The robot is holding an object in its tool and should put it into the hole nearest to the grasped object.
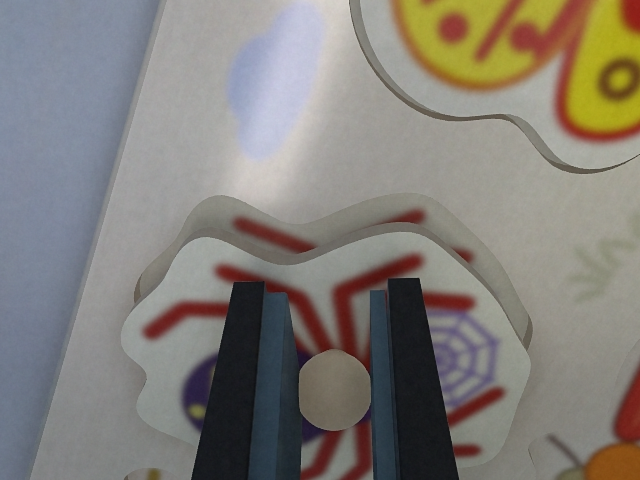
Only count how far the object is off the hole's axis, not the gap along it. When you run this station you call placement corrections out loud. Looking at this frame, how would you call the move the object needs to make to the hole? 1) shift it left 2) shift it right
2

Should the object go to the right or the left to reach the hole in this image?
The right

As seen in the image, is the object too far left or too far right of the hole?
Too far left

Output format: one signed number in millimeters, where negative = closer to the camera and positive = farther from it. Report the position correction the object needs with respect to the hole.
-3

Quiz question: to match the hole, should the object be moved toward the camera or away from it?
Toward it
